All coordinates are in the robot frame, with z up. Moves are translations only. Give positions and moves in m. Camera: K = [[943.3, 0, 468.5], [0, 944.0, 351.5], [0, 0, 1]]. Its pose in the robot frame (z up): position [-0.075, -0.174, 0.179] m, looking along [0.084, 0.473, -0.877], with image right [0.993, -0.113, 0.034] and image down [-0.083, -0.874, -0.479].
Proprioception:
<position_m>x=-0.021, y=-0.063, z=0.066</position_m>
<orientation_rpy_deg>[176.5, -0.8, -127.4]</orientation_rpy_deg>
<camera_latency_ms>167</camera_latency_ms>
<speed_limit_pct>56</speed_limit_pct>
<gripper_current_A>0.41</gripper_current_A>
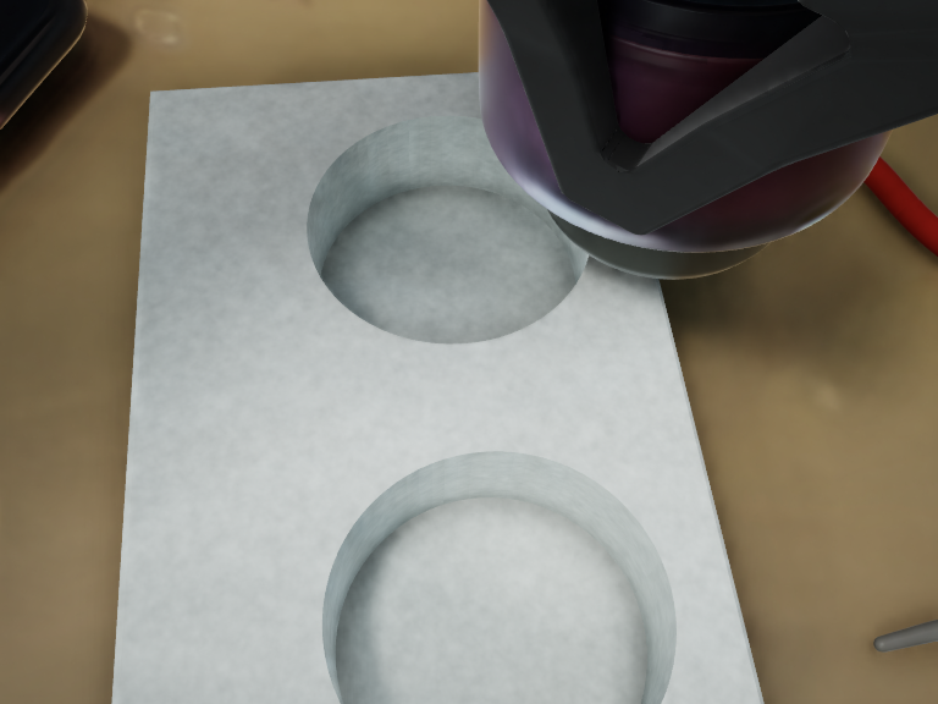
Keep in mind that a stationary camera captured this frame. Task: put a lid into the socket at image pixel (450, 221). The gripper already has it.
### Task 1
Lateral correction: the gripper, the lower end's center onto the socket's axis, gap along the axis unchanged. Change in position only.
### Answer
x=-0.042, y=-0.002, z=0.000

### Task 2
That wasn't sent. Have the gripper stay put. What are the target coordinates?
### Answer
x=-0.021, y=-0.063, z=0.066

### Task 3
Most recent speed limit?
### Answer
56%
